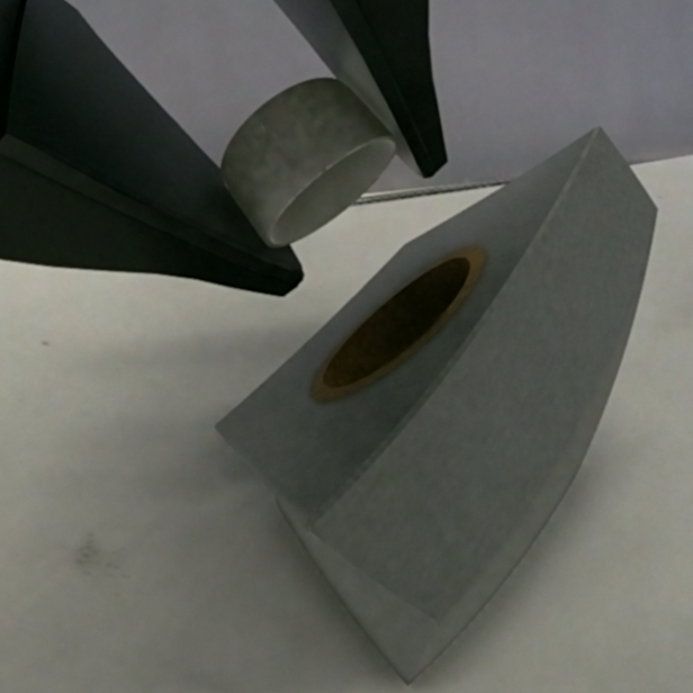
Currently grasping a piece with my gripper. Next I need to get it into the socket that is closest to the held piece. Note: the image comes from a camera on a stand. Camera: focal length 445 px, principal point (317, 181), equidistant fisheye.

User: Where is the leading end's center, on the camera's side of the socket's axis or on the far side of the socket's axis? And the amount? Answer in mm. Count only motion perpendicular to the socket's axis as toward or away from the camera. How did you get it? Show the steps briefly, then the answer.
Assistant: Leading end at (334, 195), socket at (394, 320)
Gap along the axis ≈ 23.8 mm
Pushed straight in, it lands at (420, 293)
Its miss has a component of 3.4 px away from the camera
Scale that way ≈ 1.37 px/mm
Offset = 3.4 / 1.37 = 2.5 mm
=> 2.5 mm to the far side
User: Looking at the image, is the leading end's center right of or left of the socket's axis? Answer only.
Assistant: right
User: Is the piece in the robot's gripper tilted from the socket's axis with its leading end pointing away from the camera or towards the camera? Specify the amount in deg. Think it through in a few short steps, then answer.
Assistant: If it were straight, the piece would be seen about 93° from end-on
It's seen about 105° from end-on
Its back end leans 105 - 93 = 12° away from the camera, so its leading end points towards the camera
=> 12° towards
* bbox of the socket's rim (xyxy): [322, 257, 469, 388]
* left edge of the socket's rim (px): (322, 379)
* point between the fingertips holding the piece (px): (331, 186)
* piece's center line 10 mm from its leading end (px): (302, 155)
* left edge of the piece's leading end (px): (269, 247)
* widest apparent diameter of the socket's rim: 191 px
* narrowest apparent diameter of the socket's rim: 49 px
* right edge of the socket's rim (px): (464, 257)
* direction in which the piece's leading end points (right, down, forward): [0.60, 0.74, -0.31]
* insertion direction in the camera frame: [0.65, 0.75, -0.10]
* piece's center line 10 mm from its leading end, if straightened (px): (298, 153)
